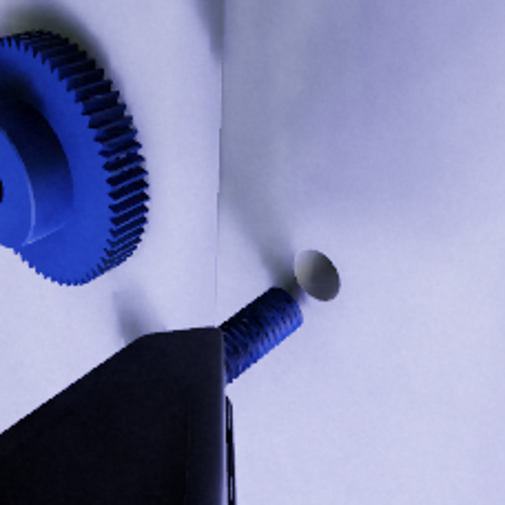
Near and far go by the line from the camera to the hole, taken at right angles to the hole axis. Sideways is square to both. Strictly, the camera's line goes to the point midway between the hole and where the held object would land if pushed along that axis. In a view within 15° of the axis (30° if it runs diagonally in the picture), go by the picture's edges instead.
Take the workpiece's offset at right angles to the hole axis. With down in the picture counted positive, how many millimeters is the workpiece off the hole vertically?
0.8 mm
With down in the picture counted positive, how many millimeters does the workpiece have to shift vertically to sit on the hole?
-0.8 mm
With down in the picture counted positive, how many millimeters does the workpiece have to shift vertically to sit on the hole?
-0.8 mm
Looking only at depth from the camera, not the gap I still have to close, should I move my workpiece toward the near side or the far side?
Toward the near side.
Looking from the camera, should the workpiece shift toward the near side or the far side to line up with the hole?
Near side
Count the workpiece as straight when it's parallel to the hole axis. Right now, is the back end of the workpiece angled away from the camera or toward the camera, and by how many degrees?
Away from the camera, 11.9 degrees
